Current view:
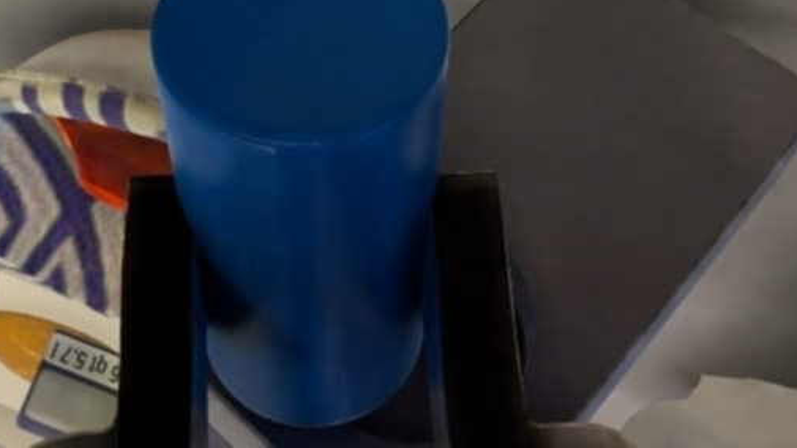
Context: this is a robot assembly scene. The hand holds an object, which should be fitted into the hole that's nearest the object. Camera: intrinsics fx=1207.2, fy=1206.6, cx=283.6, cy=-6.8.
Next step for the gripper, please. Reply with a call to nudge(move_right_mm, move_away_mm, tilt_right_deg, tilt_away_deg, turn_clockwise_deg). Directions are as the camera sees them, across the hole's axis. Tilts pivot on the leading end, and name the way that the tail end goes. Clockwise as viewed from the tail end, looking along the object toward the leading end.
nudge(13.1, 3.0, -1, -9, 0)

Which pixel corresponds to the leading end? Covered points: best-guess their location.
[313, 322]

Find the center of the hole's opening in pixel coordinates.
[410, 315]

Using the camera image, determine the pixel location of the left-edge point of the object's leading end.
[204, 322]

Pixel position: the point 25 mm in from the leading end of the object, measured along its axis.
[308, 219]

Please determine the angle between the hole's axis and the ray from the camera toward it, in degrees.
20

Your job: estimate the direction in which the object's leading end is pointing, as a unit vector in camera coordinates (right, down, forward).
[0.04, 0.69, 0.73]

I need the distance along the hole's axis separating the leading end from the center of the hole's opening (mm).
5.7

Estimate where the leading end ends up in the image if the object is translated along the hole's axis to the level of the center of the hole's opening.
[314, 337]

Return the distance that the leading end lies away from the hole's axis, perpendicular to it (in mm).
13.4
